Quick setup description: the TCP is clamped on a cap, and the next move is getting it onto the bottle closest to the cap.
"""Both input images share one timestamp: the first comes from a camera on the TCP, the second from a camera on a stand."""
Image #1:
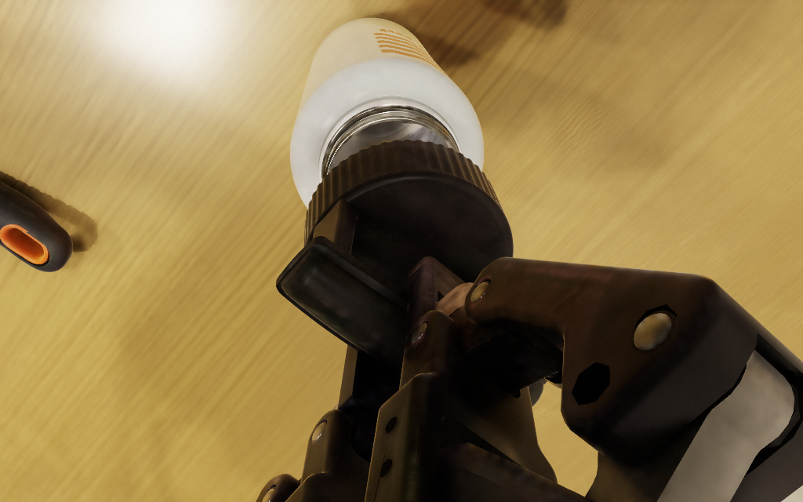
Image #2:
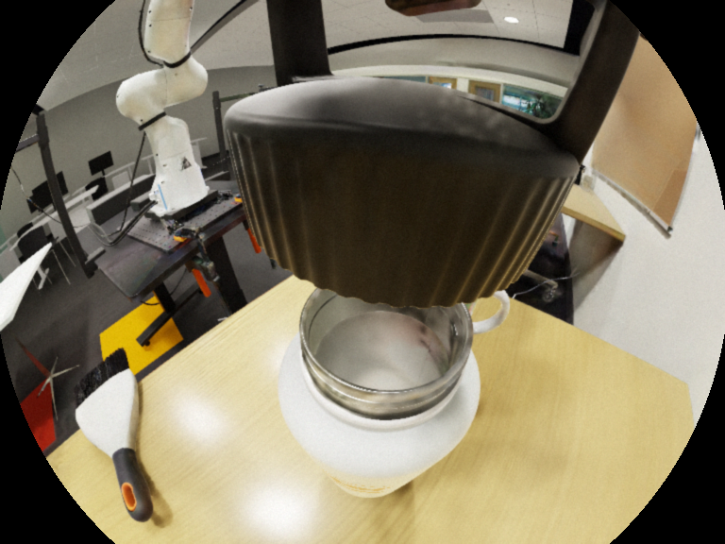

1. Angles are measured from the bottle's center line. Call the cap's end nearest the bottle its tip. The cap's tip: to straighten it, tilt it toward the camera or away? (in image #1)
Away, by 11°.
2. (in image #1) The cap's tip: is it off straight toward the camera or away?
Toward, by 11°.
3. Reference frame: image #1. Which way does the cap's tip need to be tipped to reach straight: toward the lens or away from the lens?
Away from the lens, by 11°.
